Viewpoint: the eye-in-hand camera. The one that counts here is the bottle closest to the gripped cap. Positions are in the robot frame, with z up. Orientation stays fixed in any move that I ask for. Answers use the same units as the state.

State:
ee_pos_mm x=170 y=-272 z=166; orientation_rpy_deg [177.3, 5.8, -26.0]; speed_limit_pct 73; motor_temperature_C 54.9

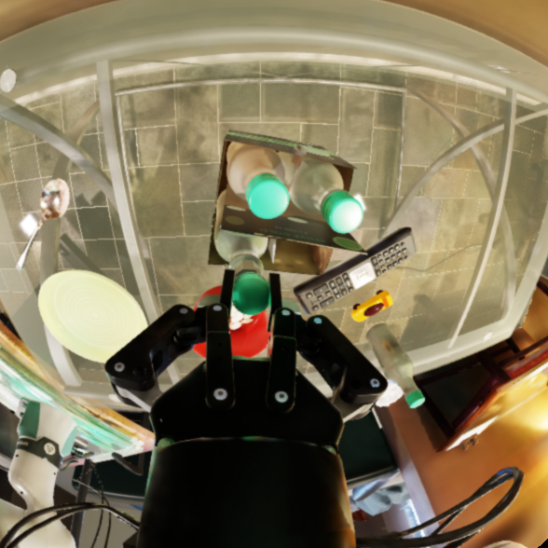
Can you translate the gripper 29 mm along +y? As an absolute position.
x=170 y=-243 z=166

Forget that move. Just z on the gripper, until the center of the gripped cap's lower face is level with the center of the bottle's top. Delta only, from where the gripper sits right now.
x=0 y=0 z=-5
